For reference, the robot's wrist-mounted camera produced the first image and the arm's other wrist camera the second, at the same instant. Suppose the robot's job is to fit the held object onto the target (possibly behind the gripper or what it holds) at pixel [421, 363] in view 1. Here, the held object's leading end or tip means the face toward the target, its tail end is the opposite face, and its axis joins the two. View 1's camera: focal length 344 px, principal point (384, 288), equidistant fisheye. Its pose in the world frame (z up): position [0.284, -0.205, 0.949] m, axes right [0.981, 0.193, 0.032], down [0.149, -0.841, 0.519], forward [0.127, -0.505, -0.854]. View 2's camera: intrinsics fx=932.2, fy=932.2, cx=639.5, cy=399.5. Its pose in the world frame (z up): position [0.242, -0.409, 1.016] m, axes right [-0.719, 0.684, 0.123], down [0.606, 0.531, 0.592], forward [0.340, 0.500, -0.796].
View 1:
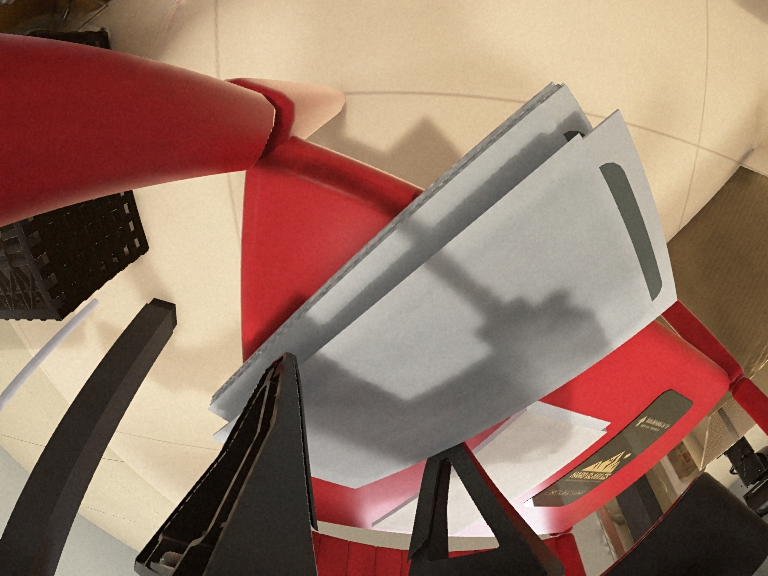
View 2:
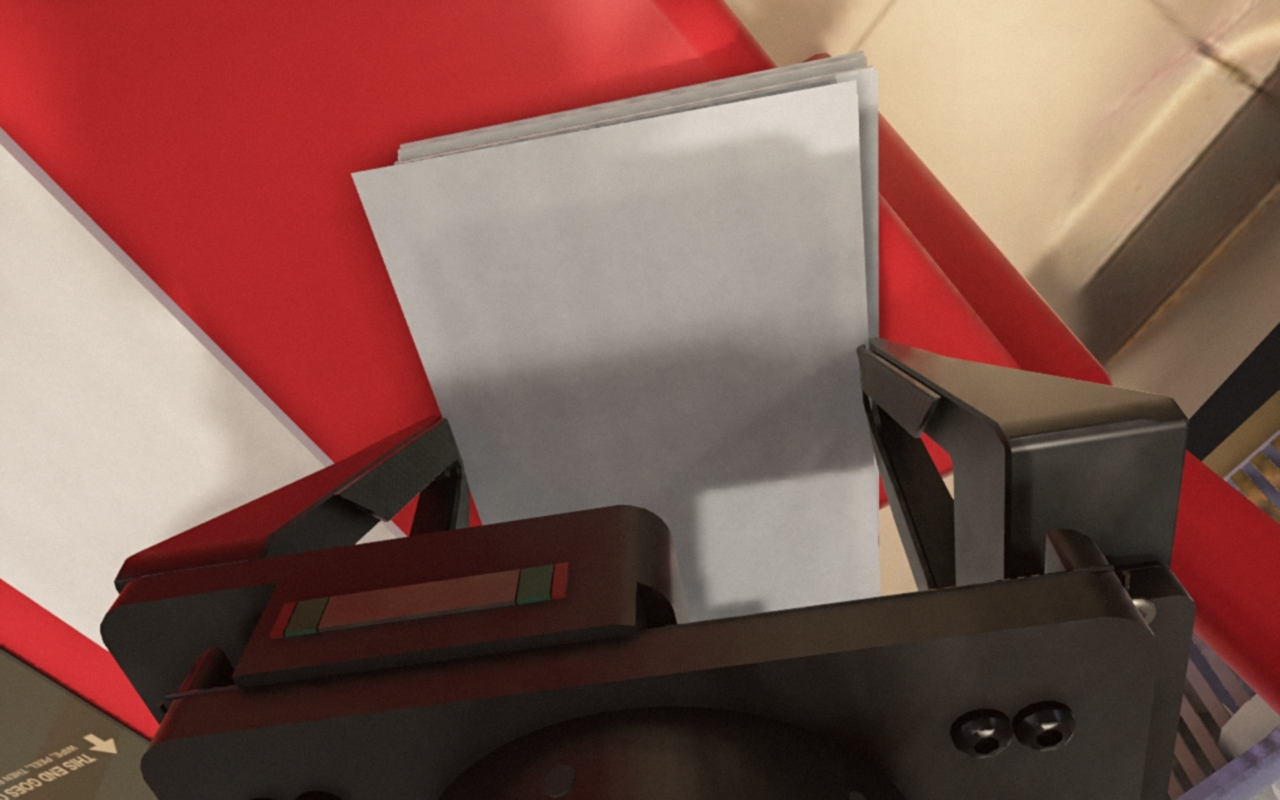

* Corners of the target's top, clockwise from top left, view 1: (205, 410), (559, 88), (655, 284), (348, 482)

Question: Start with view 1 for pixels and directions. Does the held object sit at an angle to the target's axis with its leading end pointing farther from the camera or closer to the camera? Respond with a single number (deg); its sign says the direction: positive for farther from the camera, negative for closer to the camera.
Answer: -6
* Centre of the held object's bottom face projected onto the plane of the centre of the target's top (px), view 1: (435, 369)
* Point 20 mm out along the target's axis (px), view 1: (429, 407)
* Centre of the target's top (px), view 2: (697, 490)
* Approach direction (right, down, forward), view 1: [-0.03, -0.52, 0.85]
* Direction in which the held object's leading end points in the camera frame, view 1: [-0.07, -0.61, 0.79]
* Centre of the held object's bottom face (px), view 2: (678, 527)
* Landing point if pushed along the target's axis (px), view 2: (672, 500)

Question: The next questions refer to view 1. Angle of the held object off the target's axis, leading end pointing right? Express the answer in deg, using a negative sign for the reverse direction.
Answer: -1

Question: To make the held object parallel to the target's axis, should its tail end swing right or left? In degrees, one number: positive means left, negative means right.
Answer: 1
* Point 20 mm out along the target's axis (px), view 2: (714, 554)

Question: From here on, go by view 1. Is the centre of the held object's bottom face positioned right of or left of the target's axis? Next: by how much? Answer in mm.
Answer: Right, 4.4 mm
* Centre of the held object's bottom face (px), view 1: (439, 387)

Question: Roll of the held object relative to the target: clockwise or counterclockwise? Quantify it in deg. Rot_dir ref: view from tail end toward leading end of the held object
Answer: 0 degrees

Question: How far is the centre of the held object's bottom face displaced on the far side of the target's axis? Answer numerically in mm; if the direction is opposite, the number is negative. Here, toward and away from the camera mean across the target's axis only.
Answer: 4.3

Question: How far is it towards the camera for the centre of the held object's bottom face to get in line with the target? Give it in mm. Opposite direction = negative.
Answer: 4.3

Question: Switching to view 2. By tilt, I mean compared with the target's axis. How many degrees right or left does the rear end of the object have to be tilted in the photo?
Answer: 6° right.

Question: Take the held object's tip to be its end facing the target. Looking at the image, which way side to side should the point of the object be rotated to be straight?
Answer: Left
